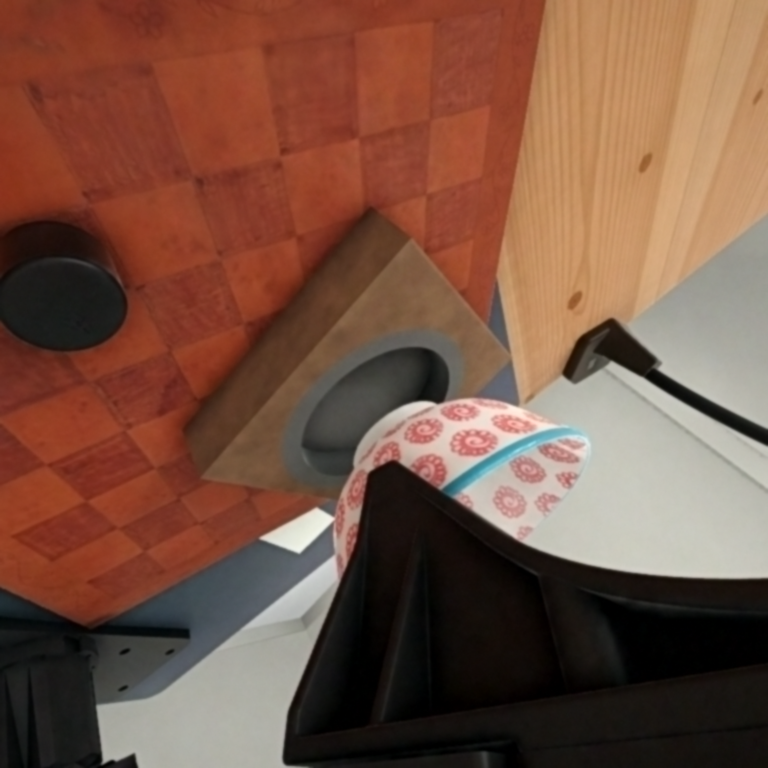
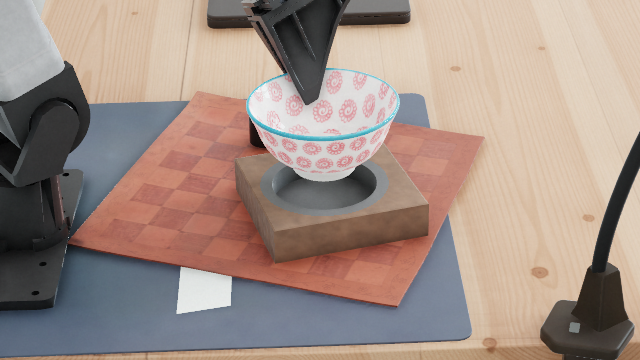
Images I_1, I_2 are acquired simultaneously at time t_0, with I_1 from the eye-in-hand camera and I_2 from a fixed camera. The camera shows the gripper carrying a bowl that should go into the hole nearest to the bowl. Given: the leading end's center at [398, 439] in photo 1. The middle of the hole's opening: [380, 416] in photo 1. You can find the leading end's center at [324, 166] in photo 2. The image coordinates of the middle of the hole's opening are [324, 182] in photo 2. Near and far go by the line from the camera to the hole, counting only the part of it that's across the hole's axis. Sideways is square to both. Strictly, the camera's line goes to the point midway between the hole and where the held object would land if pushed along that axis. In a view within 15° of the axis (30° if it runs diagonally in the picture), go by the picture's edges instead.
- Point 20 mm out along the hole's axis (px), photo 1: [402, 445]
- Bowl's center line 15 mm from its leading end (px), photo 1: [416, 462]
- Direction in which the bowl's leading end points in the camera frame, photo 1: [-0.51, -0.63, 0.59]
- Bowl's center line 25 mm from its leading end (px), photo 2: [323, 138]
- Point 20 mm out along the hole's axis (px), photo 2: [324, 161]
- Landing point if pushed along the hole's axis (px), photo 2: [324, 183]
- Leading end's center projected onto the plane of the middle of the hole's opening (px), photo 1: [381, 417]

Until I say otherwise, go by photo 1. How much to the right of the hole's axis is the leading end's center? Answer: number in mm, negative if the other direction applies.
0.2

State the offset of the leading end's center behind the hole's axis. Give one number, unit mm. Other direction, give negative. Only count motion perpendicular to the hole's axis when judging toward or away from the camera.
1.4

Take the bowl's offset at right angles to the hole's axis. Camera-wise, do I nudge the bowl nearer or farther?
nearer

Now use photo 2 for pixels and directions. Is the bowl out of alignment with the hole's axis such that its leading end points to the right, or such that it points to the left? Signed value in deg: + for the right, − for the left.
0

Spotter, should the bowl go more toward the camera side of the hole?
No
